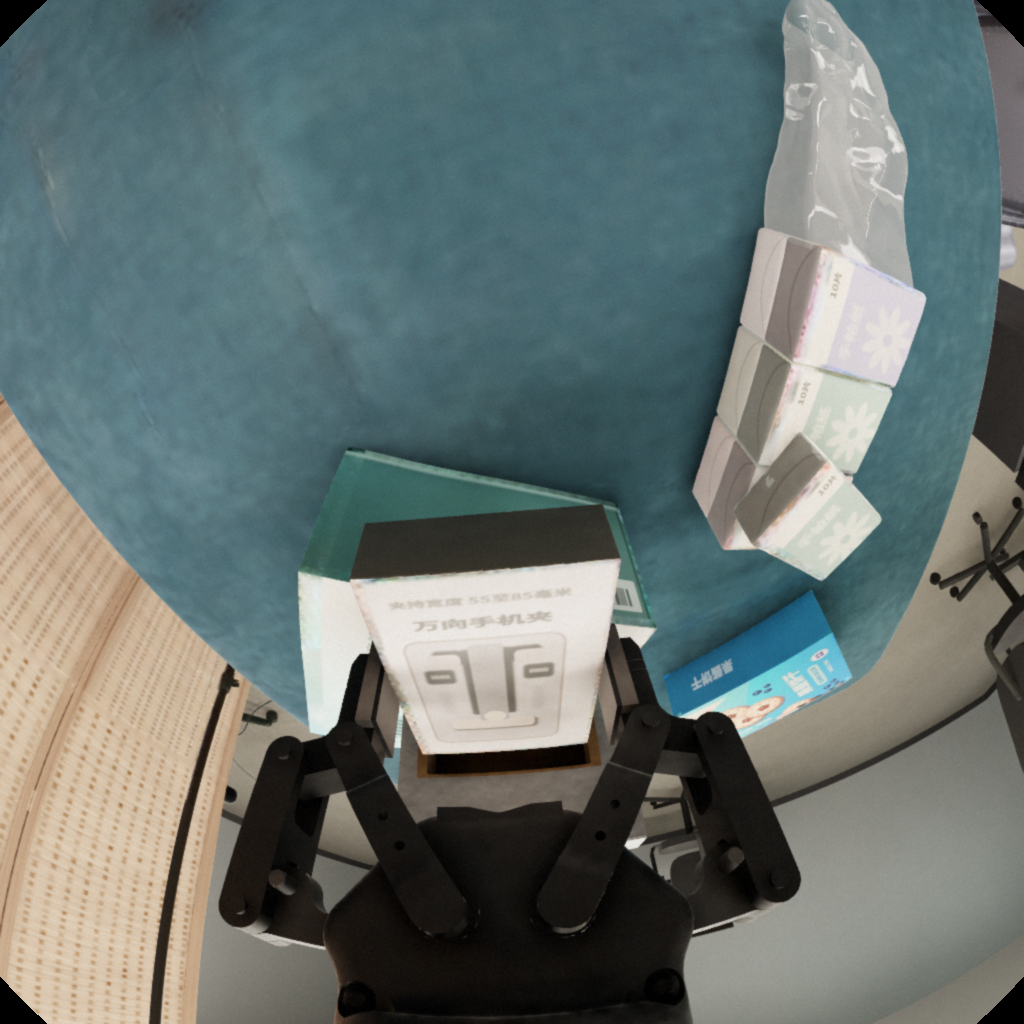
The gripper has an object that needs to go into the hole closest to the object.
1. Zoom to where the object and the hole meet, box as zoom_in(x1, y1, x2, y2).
zoom_in(350, 510, 670, 830)
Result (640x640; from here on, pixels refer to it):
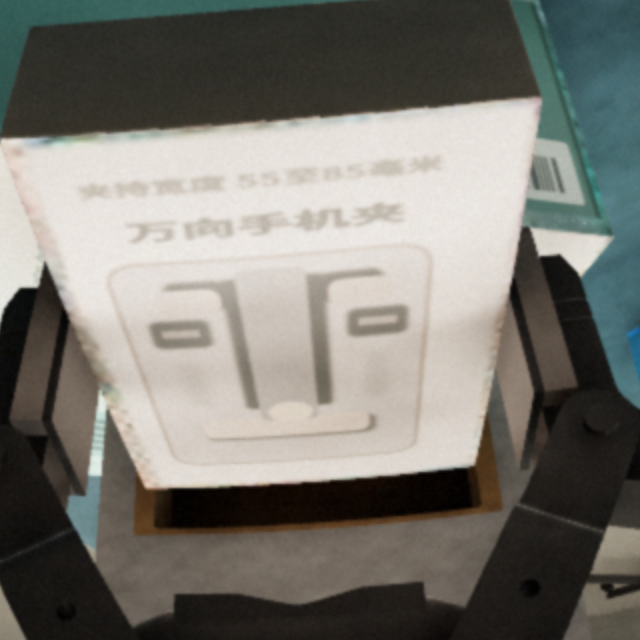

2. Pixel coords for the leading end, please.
[306, 435]

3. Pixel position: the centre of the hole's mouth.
[314, 473]

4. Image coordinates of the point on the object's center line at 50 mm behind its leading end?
[284, 315]

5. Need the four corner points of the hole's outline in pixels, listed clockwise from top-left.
[157, 434], [467, 412], [481, 506], [153, 528]

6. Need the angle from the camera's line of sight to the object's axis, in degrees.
26°

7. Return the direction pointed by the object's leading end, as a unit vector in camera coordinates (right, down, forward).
[0.06, 0.78, 0.62]

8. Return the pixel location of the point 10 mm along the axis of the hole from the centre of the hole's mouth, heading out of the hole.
[310, 456]

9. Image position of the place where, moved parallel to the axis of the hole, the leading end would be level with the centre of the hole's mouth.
[310, 454]

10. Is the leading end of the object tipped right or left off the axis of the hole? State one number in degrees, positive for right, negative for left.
0

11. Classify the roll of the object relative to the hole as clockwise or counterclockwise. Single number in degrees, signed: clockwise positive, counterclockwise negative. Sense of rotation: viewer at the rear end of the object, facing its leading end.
0

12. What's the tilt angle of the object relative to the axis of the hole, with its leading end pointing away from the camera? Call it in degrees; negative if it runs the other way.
-1

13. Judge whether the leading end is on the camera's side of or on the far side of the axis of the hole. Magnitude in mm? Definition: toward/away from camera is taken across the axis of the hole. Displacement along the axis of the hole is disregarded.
Far side, 5 mm

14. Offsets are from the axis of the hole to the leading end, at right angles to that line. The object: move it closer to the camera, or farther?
Closer

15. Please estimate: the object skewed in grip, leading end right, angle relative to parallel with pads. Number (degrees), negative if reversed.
1

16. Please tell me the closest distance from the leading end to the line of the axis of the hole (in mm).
5 mm
